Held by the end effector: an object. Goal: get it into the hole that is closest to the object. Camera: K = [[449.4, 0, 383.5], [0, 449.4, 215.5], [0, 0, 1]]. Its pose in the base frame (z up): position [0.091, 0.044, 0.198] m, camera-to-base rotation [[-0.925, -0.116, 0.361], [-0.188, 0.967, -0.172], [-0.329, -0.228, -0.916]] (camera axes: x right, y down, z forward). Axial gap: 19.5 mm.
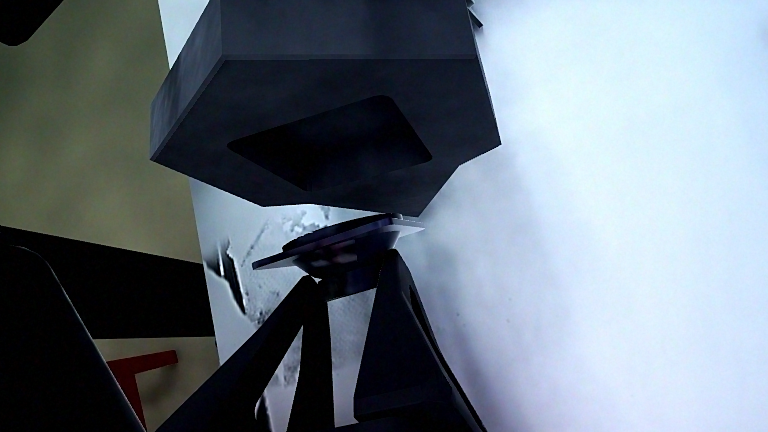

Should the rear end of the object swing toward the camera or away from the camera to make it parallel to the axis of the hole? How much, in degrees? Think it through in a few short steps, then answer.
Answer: If it were straight, the object would be seen about 75° from end-on
It's seen about 82° from end-on
Its rear end leans 82 - 75 = 7° away from the camera, so its leading end points toward the camera
Answer: toward, 7°
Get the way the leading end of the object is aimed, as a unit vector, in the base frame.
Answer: [0.42, -0.89, 0.18]
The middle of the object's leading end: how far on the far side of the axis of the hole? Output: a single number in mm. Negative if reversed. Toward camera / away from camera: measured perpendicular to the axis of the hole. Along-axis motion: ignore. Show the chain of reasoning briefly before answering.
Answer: Leading end at (342, 229), hole at (339, 153)
Gap along the axis ≈ 19.5 mm
Pushed straight in, it lands at (337, 182)
Its miss has a component of 28.7 px away from the camera
Scale that way ≈ 1.07 px/mm
Offset = 28.7 / 1.07 = 26.8 mm
Answer: 26.8
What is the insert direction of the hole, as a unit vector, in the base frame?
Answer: [0.33, -0.94, 0.00]
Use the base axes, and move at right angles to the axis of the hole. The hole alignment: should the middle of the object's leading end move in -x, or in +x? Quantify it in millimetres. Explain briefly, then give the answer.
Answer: Move right ≈ 2.1 mm, along [-0.87, -0.31, -0.38]
Move away from the camera ≈ -26.8 mm, along [0.36, 0.13, -0.92]
x: 2.1 × -0.87 + -26.8 × 0.36 = -11.5 mm
Answer: -x, 11.5 mm
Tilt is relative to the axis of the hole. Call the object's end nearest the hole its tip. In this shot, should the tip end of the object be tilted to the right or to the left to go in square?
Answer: It should be tilted to the right.
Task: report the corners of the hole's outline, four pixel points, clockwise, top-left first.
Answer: (220, 144), (387, 91), (435, 160), (308, 193)
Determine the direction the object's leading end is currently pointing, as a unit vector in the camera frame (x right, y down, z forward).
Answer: [-0.28, -0.95, 0.14]
